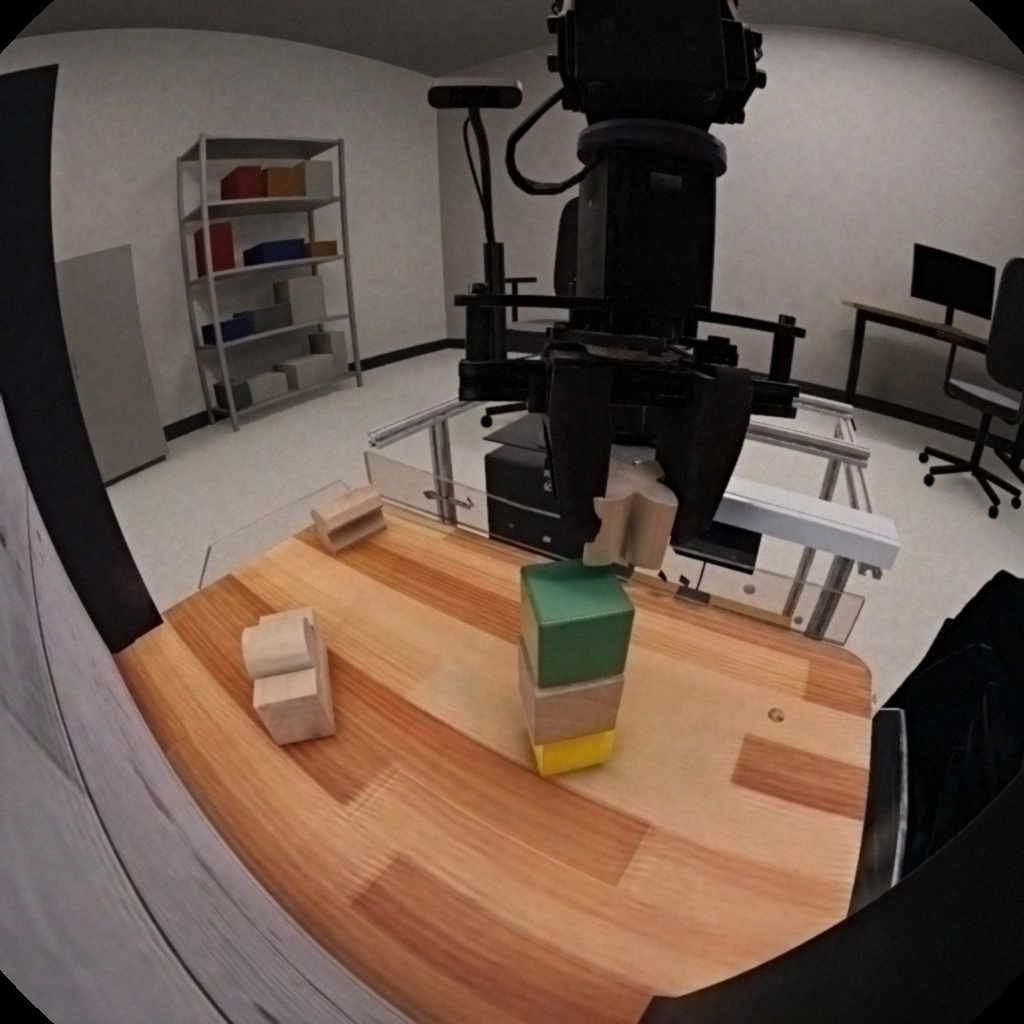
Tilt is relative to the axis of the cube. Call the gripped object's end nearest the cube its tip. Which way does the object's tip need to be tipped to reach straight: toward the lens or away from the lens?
Toward the lens, by 7°.
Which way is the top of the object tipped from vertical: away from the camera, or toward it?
toward
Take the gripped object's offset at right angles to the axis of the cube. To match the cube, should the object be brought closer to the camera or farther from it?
Closer
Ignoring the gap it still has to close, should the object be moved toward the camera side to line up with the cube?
Yes
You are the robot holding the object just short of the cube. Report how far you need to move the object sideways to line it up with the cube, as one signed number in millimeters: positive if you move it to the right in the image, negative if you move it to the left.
-12.9 mm
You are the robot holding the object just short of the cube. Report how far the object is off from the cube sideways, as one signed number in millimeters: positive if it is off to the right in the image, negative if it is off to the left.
+12.9 mm
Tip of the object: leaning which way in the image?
Left
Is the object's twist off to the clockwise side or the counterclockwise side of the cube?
clockwise
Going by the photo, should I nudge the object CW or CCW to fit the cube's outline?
Nudge it 16° CCW.
